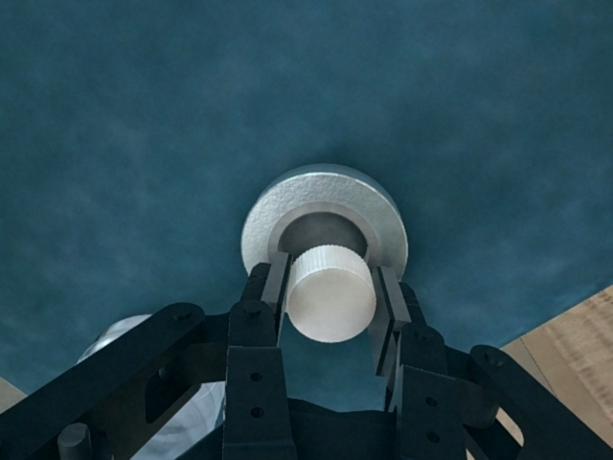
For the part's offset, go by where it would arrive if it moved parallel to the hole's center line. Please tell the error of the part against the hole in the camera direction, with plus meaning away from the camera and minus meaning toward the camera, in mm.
+9 mm
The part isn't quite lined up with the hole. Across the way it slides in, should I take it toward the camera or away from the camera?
toward
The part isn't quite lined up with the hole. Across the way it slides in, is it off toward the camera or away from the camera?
away
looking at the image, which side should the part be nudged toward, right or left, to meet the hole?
left
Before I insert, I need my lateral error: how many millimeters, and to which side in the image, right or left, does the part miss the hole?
4 mm, right
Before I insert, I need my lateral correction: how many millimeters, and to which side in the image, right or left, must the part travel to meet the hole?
4 mm, left
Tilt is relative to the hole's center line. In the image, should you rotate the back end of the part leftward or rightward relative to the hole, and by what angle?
Leftward, 5.6°
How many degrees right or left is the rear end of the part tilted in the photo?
5.6° right.
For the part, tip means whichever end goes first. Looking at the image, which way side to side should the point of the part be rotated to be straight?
Right
